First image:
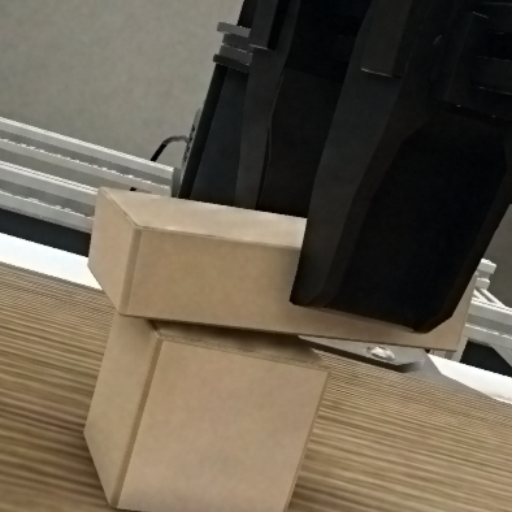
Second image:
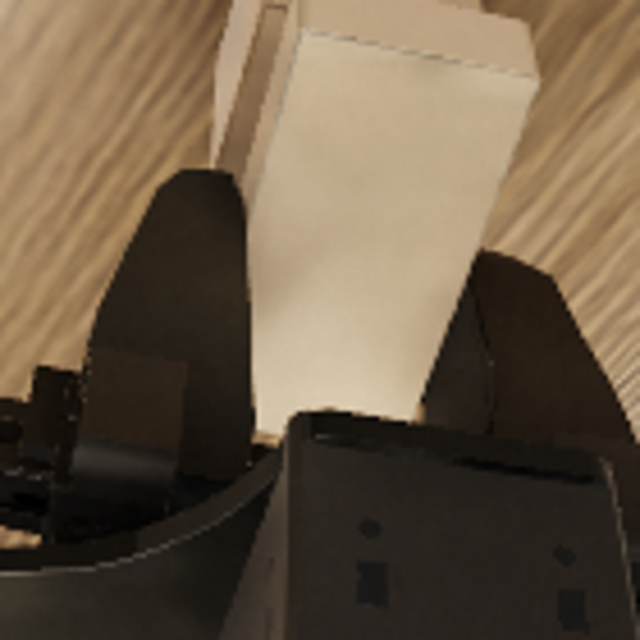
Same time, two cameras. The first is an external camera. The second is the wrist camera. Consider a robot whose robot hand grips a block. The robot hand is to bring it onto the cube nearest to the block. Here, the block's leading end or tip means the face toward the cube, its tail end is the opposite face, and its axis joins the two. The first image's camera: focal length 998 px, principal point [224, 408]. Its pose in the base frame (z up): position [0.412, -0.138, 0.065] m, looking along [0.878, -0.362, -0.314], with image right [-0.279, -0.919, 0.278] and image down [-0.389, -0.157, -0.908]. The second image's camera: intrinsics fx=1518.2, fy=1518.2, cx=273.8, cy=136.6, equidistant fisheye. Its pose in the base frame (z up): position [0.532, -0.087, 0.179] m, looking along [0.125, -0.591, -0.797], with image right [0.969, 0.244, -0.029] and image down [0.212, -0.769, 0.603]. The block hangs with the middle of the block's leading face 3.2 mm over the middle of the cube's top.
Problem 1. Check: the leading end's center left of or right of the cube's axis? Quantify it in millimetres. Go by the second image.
0.5 mm right
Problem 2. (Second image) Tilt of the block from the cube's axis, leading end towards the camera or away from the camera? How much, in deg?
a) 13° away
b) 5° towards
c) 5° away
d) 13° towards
c
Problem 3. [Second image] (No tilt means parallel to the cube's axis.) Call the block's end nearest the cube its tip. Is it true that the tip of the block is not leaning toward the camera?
Yes
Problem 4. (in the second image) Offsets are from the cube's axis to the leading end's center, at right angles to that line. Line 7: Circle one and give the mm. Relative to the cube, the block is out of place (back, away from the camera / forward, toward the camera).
Back, away from the camera, 9.7 mm
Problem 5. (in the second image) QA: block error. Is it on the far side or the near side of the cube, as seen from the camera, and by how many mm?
Far side, 9.7 mm
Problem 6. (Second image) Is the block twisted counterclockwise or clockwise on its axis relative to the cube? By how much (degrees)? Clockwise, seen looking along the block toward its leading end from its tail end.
1° counterclockwise
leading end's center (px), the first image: [272, 309]
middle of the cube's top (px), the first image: [223, 322]
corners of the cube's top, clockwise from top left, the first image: [120, 280], [277, 313], [337, 369], [156, 334]
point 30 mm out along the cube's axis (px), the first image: [276, 145]
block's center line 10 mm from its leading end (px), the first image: [285, 253]
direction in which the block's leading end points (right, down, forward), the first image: [-0.20, 0.92, 0.34]
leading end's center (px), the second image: [351, 199]
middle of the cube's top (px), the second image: [346, 124]
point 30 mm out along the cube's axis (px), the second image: [348, 286]
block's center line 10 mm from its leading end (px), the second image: [353, 246]
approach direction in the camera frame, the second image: [0.03, -0.60, 0.80]
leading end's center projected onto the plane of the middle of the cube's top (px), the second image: [350, 184]
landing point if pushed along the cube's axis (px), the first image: [267, 326]
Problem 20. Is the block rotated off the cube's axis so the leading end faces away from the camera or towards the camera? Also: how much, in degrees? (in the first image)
2° away
